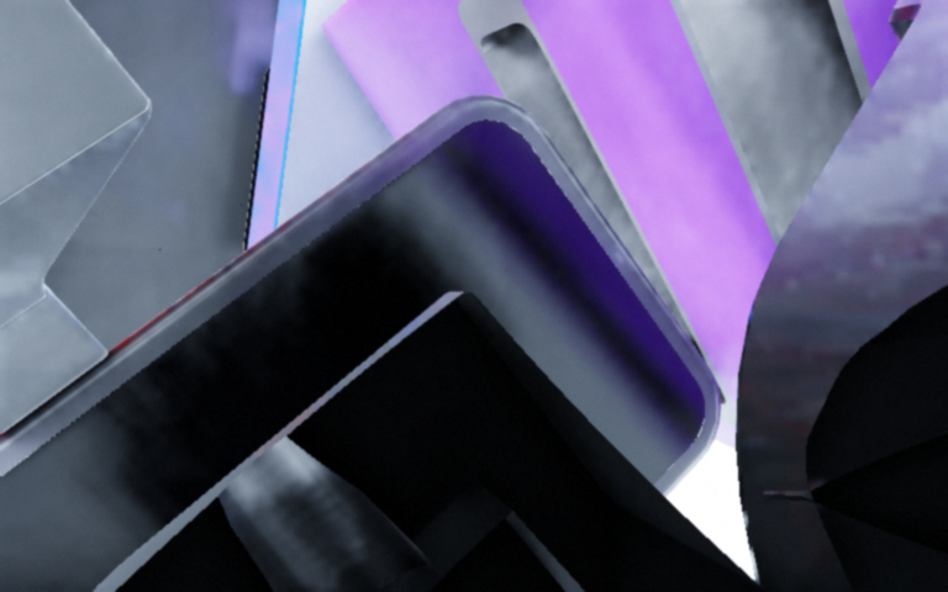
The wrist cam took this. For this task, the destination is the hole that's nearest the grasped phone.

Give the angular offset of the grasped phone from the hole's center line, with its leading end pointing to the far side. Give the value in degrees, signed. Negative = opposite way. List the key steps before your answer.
If it were straight, the grasped phone would be seen about 64° from end-on
It's seen about 63° from end-on
Its tail end leans 64 - 63 = 1° to the near side, so its leading end points to the far side
Answer: 1

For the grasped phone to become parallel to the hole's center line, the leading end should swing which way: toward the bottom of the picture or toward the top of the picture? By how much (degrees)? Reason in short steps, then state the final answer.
Leading end at (617, 252)
20 mm back along its center line: (541, 320)
If it were straight, that would be at (541, 320)
The difference has a component of 0.3 px toward the top of the picture
At about 5.58 px/mm, that's 0.3 / 5.58 = 0.1 mm
Its tail end leans asin(0.1 / 20) = 0° that way
Answer: 0 degrees

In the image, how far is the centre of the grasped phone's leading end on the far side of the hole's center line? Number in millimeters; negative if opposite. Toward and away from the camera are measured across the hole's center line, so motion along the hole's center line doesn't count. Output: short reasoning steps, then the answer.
Leading end at (617, 252), hole at (612, 237)
Gap along the axis ≈ 1.7 mm
Pushed straight in, it lands at (623, 247)
Its miss has a component of 1.6 px to the near side
Scale that way ≈ 2.45 px/mm
Offset = 1.6 / 2.45 = 0.7 mm
Answer: -0.7

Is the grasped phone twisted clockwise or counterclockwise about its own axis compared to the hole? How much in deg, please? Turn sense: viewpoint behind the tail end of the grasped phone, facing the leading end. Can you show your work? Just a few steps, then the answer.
Across its leading end, its midline runs from (514, 105) to (710, 385)
Matched to the hole, that would run from (533, 97) to (685, 378)
So it's rolled about 12° counterclockwise
Answer: Counterclockwise, 12 degrees

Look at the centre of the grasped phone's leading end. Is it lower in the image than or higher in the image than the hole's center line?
Lower

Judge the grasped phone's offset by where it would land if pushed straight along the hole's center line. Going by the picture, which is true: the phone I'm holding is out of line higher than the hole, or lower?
lower

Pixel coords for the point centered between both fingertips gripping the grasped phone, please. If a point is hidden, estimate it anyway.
(240, 557)

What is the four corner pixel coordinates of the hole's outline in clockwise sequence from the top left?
(475, 39), (525, 18), (730, 408), (671, 385)

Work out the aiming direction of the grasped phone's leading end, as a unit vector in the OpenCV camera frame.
[0.74, -0.62, 0.26]

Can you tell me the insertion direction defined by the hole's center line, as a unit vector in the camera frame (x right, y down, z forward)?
[0.74, -0.63, 0.25]
